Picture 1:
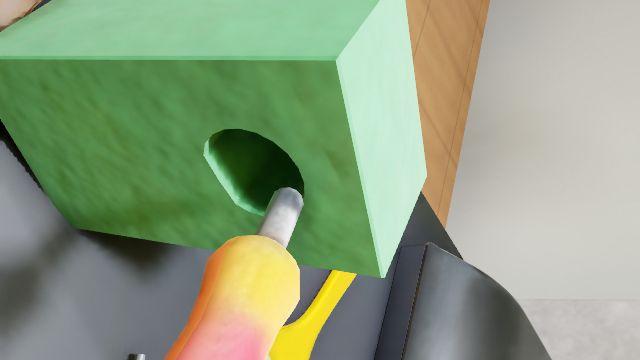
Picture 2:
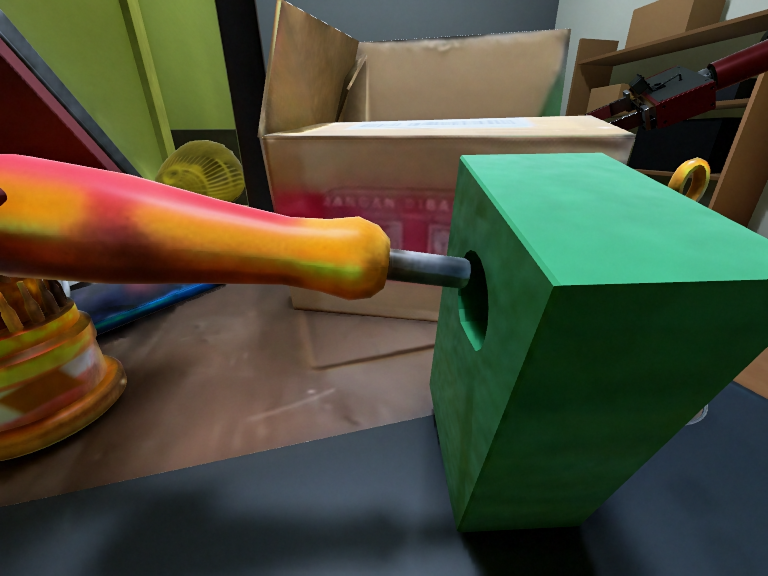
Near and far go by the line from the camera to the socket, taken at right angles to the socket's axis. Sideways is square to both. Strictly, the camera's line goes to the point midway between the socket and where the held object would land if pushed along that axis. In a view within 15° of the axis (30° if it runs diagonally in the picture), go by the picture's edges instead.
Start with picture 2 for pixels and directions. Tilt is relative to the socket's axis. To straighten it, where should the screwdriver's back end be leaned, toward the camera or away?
It should be leaned away from the camera.
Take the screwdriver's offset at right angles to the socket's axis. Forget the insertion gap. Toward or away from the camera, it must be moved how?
Away from the camera
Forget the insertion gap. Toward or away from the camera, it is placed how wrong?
Too much toward the camera
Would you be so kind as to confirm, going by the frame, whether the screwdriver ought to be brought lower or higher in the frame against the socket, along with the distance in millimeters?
Lower, 5.8 mm
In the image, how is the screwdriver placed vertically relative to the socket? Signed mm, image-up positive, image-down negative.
+5.8 mm
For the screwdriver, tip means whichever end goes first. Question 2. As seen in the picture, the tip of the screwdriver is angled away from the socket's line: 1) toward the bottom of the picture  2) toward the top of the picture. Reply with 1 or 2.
1
